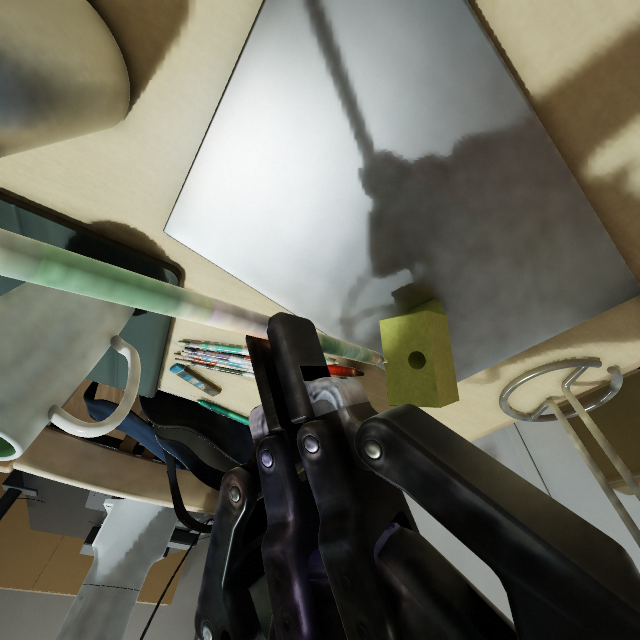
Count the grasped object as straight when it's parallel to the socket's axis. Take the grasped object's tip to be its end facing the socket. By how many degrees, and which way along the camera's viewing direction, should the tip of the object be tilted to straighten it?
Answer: 7° toward the camera

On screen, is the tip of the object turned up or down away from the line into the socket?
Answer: down

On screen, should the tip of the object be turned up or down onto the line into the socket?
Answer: up

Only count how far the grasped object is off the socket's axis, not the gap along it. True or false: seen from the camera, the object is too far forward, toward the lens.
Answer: False

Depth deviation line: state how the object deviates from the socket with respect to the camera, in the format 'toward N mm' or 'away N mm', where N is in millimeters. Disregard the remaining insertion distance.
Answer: away 5.2 mm

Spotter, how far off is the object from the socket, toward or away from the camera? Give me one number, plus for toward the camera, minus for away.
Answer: -5.2 mm
